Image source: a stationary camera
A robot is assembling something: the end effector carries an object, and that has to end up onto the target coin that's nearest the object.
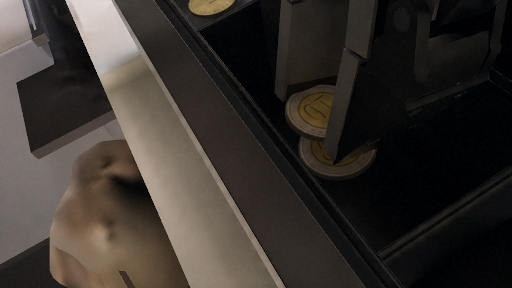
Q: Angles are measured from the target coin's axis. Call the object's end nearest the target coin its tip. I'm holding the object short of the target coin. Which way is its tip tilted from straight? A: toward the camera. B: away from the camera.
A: A
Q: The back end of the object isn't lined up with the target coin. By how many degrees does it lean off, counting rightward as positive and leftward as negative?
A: +10°
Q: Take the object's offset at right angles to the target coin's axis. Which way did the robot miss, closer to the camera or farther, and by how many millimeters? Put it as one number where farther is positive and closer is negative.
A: +6.2 mm
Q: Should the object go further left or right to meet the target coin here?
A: right
